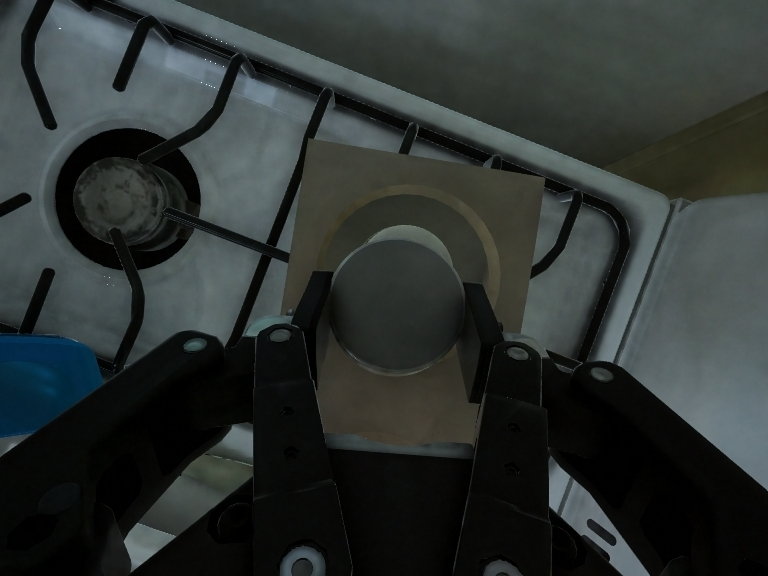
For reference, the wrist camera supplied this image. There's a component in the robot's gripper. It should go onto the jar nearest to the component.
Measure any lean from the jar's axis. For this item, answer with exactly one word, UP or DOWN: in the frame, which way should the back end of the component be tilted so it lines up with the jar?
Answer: DOWN
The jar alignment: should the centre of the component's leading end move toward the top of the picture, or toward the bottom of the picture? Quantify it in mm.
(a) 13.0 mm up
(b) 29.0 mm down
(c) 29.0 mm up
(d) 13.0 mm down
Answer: a
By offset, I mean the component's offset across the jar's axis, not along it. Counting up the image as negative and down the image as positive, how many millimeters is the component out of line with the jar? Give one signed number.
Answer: +13.0 mm
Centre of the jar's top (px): (405, 274)
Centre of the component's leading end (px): (394, 310)
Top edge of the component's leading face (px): (392, 250)
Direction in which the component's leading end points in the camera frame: [-0.05, 0.27, 0.96]
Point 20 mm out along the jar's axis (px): (411, 273)
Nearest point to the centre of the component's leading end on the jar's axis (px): (411, 273)
